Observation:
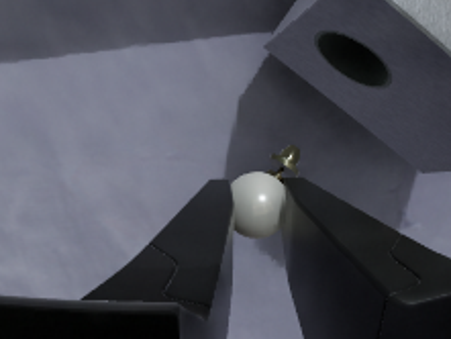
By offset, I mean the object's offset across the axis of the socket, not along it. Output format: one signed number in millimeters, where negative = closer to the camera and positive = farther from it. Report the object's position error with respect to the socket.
2.7
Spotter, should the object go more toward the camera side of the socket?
Yes
